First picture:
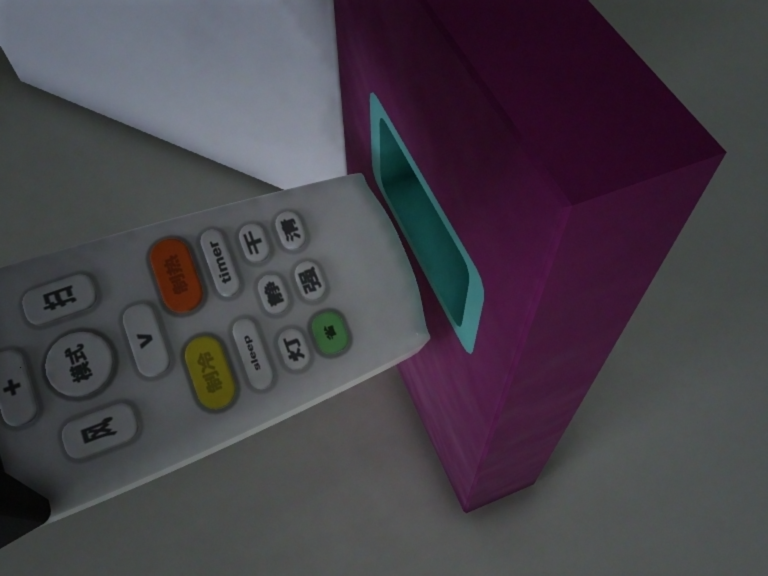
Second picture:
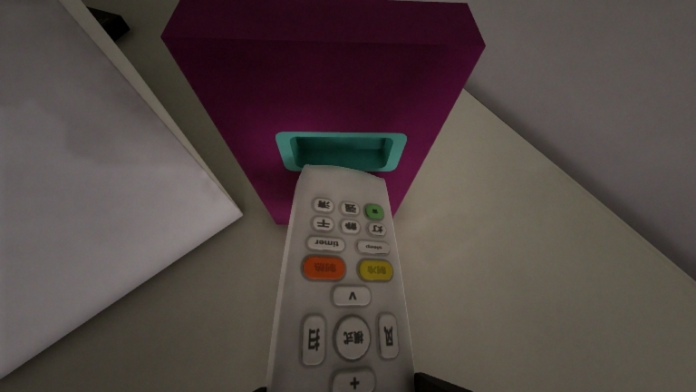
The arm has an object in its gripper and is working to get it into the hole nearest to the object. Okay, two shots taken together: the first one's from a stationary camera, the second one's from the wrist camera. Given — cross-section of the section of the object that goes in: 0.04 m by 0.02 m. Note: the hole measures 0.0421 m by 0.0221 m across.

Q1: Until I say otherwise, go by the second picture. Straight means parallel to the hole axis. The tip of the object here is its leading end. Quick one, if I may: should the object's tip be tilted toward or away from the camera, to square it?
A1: Away
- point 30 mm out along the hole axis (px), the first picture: [276, 268]
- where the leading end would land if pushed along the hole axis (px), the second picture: [340, 169]
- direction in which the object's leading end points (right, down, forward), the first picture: [0.92, -0.34, 0.17]
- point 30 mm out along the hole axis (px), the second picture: [342, 218]
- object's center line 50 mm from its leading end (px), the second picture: [341, 289]
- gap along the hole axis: 3.7 mm
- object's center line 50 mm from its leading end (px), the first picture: [173, 343]
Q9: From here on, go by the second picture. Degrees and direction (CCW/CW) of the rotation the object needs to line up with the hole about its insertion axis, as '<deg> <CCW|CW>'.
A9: 19 CCW
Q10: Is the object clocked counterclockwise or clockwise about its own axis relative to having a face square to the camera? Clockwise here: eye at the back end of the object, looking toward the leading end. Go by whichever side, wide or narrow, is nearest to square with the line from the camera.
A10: clockwise
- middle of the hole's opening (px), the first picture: [419, 221]
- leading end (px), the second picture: [340, 176]
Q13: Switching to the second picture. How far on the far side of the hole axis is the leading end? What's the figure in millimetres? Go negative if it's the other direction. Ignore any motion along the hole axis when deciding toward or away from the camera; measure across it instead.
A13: 12.2
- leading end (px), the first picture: [401, 260]
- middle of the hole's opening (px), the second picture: [341, 154]
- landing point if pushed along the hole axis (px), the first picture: [417, 255]
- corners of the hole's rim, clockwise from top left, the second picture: [288, 136], [394, 137], [385, 168], [296, 167]
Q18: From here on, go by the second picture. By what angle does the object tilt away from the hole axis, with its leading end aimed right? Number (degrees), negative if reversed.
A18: 0
